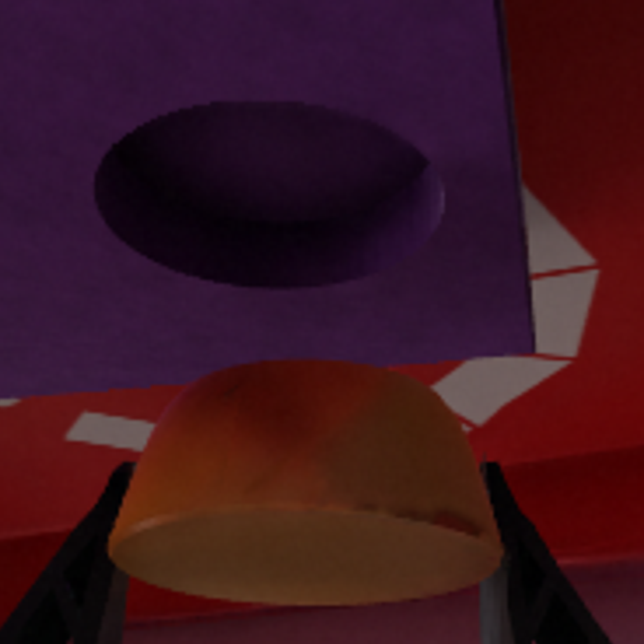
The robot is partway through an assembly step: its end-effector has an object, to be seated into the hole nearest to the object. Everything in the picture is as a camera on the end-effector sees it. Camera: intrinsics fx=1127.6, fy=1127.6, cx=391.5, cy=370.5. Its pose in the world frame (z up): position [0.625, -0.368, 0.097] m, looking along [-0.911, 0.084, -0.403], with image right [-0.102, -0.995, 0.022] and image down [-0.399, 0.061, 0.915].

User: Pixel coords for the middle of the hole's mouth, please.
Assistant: [271, 207]
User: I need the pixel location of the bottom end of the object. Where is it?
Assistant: [312, 413]
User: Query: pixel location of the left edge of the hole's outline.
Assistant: [95, 202]
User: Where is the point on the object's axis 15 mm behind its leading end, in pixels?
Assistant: [308, 550]
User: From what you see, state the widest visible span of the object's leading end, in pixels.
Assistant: 291 px
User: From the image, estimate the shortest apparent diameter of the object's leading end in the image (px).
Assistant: 106 px
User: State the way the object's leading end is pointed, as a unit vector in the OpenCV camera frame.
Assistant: [0.00, -0.92, 0.40]
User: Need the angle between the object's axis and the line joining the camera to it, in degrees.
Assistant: 68.7°
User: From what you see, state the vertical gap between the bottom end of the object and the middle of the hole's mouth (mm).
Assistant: 23 mm
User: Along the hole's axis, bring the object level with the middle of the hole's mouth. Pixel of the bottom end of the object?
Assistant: [313, 228]
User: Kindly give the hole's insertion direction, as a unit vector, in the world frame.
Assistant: [0.00, 0.00, -1.00]
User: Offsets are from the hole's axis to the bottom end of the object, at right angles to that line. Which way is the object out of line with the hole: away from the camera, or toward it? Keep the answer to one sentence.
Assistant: It is out of line away from the camera.
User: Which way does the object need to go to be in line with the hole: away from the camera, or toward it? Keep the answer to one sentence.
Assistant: It needs to go toward the camera.
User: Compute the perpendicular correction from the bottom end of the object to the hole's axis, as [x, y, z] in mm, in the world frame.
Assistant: [5.0, 3.9, 0.0]
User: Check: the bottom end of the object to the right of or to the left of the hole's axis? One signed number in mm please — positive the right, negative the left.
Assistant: 5
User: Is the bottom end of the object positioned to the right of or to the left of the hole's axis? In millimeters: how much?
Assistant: Right, 5 mm
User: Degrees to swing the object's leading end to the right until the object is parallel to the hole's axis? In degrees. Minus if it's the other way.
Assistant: -1.1
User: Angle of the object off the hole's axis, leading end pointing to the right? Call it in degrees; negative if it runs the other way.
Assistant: 1.1
